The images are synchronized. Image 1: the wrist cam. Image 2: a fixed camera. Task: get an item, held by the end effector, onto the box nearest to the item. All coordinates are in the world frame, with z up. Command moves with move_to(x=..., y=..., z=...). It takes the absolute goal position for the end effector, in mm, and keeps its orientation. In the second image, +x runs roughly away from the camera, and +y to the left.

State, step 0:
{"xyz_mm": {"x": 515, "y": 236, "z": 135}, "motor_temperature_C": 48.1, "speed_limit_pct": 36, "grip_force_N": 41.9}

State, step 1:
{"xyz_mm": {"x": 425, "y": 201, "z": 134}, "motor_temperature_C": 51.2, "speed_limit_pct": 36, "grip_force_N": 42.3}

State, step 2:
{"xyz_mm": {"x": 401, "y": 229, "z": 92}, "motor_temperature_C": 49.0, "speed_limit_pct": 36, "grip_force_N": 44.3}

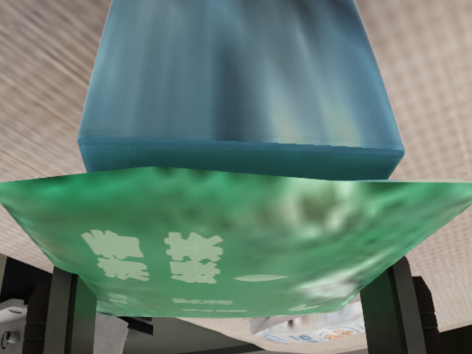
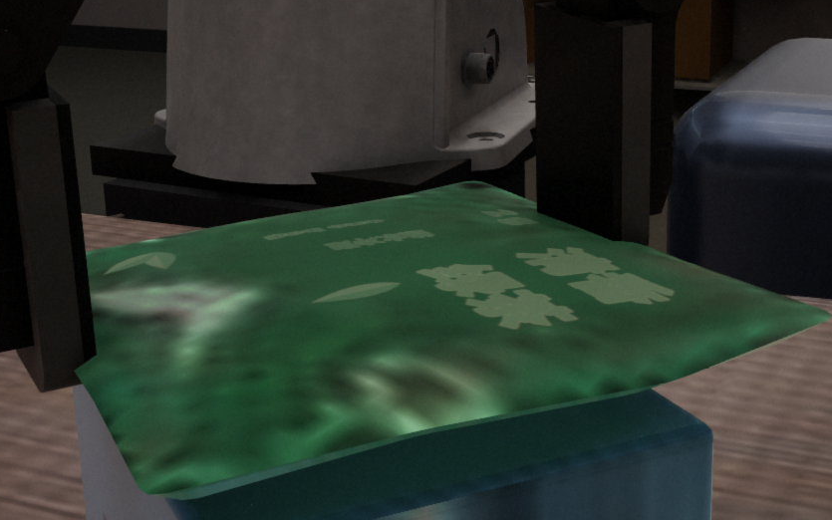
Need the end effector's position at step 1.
{"x": 425, "y": 201, "z": 134}
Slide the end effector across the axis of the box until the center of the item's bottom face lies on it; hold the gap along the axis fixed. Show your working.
Now at {"x": 401, "y": 229, "z": 92}
Move by {"x": 5, "y": 2, "z": 0}
x: 401 + 5 = 406
y: 229 + 2 = 231
z: 92 + 0 = 92
So: move_to(x=406, y=231, z=92)
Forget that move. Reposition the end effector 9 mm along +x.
move_to(x=410, y=229, z=92)
